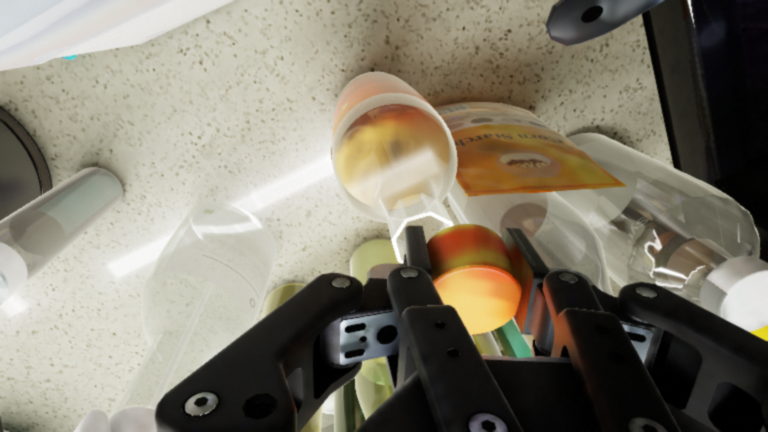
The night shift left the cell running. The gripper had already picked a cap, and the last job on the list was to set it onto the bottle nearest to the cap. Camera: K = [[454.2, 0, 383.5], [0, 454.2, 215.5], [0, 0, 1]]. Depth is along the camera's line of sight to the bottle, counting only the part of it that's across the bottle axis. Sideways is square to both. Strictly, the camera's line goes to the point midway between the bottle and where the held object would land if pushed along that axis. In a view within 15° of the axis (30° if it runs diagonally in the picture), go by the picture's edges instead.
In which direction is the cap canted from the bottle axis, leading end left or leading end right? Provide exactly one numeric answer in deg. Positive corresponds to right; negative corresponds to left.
+10
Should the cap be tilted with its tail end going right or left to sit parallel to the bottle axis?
Right
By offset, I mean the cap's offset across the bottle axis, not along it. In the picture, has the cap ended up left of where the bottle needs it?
No
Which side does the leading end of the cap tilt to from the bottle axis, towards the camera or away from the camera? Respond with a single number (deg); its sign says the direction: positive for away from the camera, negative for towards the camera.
-8
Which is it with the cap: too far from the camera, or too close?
Too far from the camera, 5 mm.
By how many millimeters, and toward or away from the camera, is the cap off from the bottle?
5 mm away from the camera.
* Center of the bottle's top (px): x=424, y=242
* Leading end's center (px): x=463, y=256
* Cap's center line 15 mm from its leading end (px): x=469, y=286
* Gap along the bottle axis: 0.011 m
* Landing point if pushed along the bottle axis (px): x=456, y=242
